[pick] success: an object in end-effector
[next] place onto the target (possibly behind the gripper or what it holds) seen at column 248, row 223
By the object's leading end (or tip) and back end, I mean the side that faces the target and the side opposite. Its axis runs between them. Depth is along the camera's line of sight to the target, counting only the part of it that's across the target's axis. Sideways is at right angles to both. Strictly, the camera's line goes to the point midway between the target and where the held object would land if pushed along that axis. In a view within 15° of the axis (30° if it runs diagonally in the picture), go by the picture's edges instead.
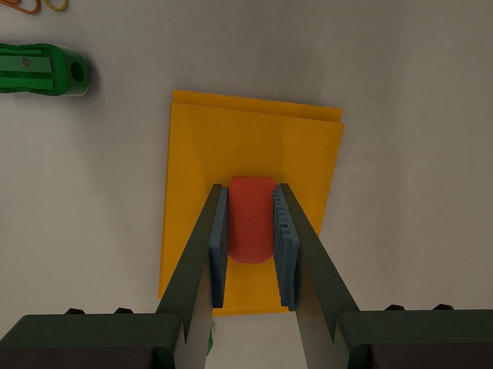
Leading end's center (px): (250, 213)
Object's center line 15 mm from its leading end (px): (251, 227)
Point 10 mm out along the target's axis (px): (254, 233)
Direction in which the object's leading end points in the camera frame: [-0.02, -0.29, 0.96]
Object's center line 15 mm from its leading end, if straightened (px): (259, 228)
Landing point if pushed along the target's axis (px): (248, 209)
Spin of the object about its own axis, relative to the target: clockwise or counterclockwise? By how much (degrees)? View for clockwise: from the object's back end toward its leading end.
Counterclockwise, 4°
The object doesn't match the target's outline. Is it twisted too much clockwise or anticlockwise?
anticlockwise
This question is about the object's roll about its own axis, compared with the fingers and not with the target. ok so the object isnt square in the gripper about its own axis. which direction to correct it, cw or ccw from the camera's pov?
ccw
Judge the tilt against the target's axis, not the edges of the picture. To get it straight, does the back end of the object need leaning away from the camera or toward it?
Away from the camera
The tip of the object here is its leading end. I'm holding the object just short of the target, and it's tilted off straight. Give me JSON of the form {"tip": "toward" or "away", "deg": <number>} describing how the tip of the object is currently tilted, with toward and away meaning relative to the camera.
{"tip": "away", "deg": 6}
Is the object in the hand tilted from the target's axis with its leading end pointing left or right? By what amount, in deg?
Right, 9°
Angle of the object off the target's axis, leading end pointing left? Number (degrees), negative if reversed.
-9
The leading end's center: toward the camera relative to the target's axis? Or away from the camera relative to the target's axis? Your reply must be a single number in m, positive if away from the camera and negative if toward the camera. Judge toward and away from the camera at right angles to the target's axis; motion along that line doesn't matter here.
-0.0066
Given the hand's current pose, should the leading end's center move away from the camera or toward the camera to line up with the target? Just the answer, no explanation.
Away
